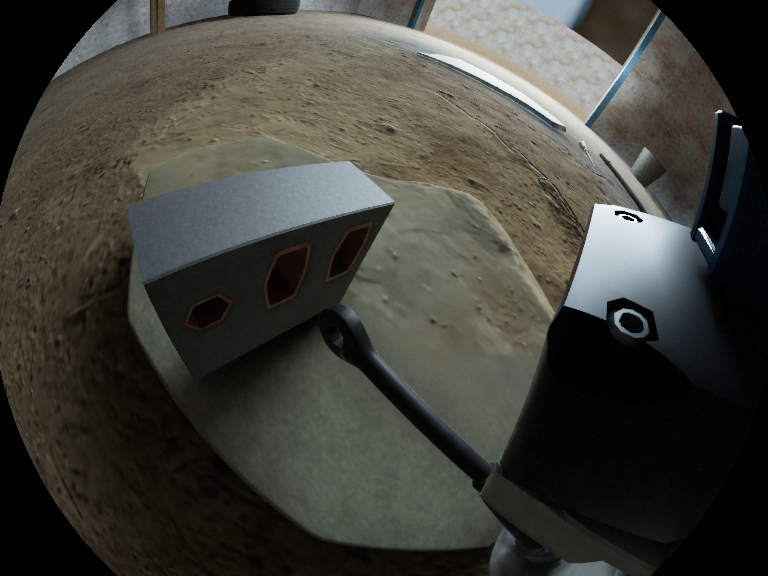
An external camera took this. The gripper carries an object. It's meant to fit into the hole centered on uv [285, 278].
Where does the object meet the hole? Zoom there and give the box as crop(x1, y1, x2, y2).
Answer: crop(240, 190, 530, 480)
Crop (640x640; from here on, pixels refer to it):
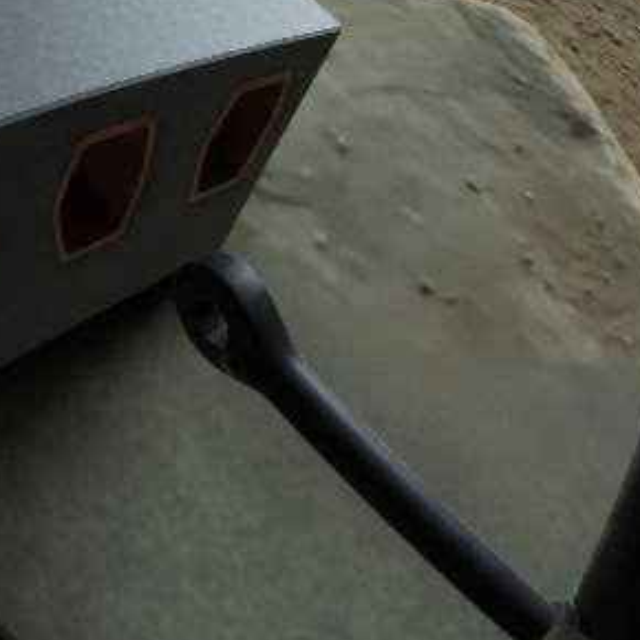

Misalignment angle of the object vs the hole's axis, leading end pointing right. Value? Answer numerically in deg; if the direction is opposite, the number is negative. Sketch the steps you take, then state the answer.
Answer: Leading end at [186, 268]
50 mm back along its center line: [421, 519]
If it were straight, that would be at [408, 527]
The difference has a component of 14.7 px right
At about 7.06 px/mm, that's 14.7 / 7.06 = 2.1 mm
Its tail end leans asin(2.1 / 50) = 2° that way, so its leading end points left
So: -2

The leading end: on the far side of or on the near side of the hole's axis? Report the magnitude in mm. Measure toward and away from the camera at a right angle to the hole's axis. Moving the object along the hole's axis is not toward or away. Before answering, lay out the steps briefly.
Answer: Leading end at [186, 268], hole at [101, 196]
Gap along the axis ≈ 11.5 mm
Pushed straight in, it lands at [143, 212]
Its miss has a component of 38.2 px to the far side
Scale that way ≈ 2.96 px/mm
Offset = 38.2 / 2.96 = 12.9 mm
So: 12.9 mm to the far side

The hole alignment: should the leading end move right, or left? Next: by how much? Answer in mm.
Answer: 3.6 mm left

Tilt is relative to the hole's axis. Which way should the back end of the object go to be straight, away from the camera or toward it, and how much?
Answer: Away from the camera, 2 degrees.

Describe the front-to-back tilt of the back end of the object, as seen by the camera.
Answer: Leaning toward the camera
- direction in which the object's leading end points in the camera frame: [-0.68, -0.69, 0.25]
